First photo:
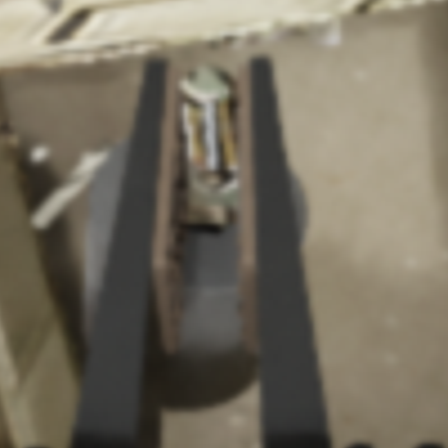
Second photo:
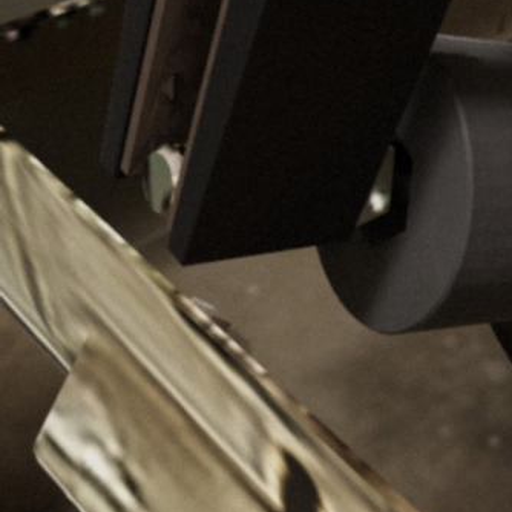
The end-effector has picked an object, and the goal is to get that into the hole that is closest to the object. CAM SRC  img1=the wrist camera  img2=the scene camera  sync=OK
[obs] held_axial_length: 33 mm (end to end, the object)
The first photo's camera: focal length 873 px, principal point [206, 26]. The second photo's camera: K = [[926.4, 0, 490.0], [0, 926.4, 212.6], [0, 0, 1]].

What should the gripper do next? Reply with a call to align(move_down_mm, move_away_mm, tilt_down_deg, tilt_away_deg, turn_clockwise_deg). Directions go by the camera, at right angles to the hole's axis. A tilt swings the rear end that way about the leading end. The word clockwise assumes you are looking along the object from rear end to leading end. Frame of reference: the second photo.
align(2.0, -2.6, -3, 9, 0)
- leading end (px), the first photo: [215, 195]
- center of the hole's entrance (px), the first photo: [199, 197]
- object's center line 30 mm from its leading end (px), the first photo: [208, 92]
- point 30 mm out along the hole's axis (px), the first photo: [216, 91]
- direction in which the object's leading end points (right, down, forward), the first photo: [0.05, 0.77, 0.64]
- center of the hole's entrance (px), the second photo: [377, 182]
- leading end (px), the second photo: [361, 169]
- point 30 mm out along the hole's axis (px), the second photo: [182, 183]
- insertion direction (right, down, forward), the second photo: [0.78, -0.02, 0.62]
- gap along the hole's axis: 1 mm
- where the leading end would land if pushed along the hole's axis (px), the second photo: [368, 169]
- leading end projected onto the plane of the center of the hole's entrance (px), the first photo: [215, 199]
